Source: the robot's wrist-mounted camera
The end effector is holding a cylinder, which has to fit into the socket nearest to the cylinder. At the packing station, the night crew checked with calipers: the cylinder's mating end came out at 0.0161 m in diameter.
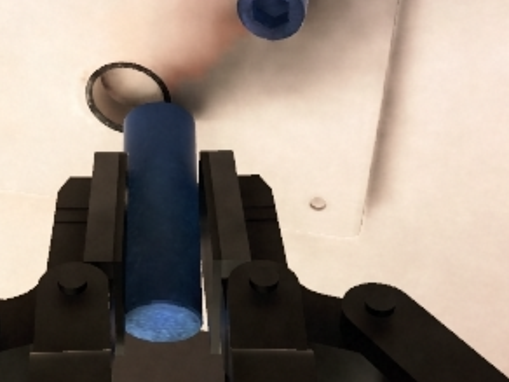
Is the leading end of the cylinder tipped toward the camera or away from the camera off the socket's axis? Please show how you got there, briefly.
Leading end at x=159, y=123
30 mm back along its center line: x=160, y=238
If it were straight, that would be at x=131, y=213
The difference has a component of 18.9 px away from the camera
At about 3.67 px/mm, that's 18.9 / 3.67 = 5.1 mm
Its tail end leans asin(5.1 / 30) = 10° that way, so its leading end points toward the camera
=> Toward

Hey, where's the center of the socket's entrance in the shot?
x=127, y=98

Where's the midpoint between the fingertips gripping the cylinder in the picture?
x=164, y=207

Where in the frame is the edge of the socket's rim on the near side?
x=137, y=69

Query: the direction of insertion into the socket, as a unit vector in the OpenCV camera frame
[0.20, -0.56, 0.80]

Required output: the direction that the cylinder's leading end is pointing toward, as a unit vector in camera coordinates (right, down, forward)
[0.01, -0.74, 0.67]

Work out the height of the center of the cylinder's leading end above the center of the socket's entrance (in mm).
5.7 mm

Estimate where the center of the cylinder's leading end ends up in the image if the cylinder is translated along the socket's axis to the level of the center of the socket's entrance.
x=164, y=109

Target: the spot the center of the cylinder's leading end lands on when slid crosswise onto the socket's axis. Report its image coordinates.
x=122, y=113
